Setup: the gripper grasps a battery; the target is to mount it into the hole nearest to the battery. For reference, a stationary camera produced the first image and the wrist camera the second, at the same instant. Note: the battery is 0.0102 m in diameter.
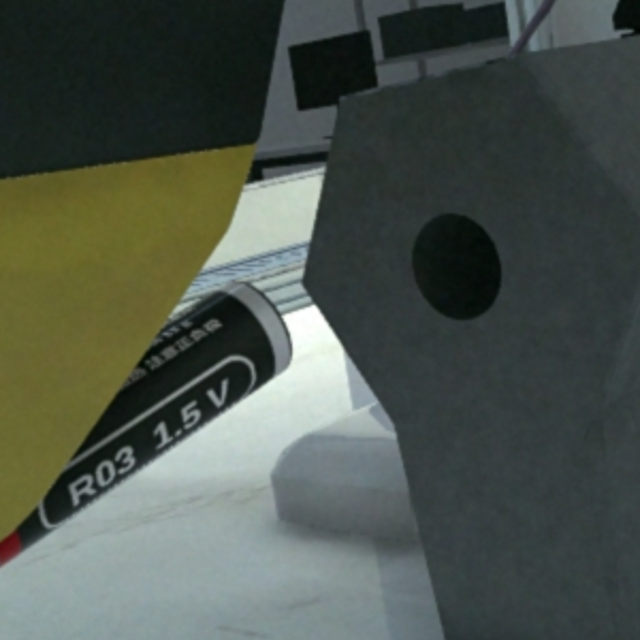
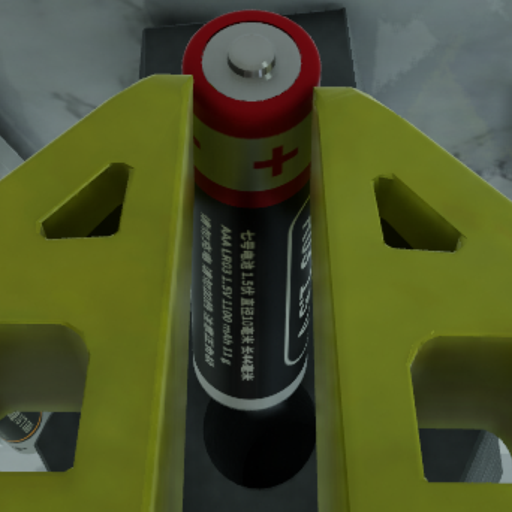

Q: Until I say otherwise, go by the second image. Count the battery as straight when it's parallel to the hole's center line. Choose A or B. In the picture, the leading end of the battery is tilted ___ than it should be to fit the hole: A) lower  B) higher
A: A
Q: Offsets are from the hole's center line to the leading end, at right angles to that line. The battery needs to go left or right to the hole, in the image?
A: Left
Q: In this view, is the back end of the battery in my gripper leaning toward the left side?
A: No
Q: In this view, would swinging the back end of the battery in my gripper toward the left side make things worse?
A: No
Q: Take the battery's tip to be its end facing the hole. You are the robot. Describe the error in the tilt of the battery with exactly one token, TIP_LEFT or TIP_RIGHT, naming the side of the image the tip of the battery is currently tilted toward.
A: TIP_LEFT
